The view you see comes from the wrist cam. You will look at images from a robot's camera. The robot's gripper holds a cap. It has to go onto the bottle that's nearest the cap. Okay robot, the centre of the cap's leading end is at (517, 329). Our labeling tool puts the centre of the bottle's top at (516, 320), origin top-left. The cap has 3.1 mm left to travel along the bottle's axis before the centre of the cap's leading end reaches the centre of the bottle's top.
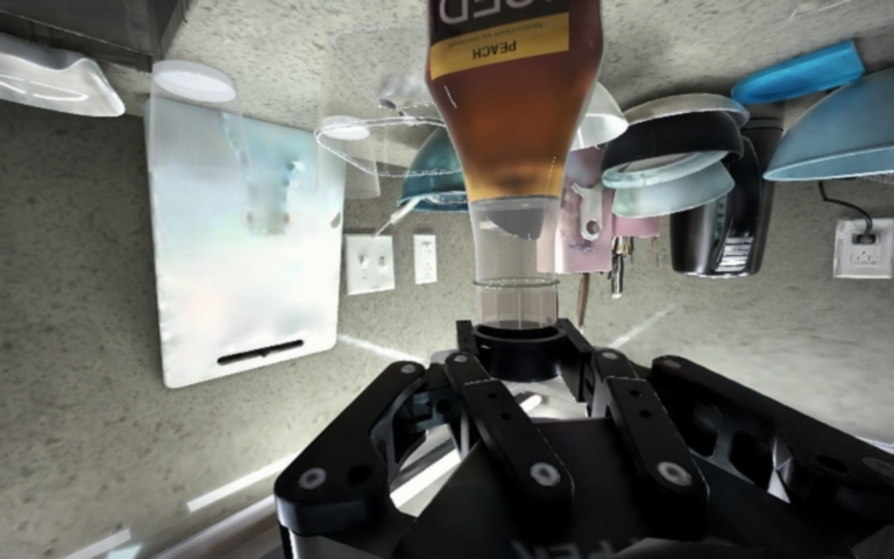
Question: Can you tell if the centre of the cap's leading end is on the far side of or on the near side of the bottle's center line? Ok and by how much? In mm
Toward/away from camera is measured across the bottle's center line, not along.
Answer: Can't tell exactly from this view: somewhere between 8.0 mm to the near side and 3.0 mm to the far side. I'd look again from closer, or from another side.

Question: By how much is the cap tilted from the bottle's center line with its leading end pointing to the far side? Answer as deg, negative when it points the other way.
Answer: +0.2
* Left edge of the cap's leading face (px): (470, 328)
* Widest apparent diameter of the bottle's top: 79 px
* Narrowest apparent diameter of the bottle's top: 17 px
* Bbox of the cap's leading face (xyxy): [470, 319, 565, 341]
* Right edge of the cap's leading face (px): (565, 330)
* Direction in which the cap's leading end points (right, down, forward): [-0.02, -1.00, -0.09]
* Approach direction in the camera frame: [-0.03, -1.00, -0.09]
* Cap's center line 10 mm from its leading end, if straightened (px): (517, 351)
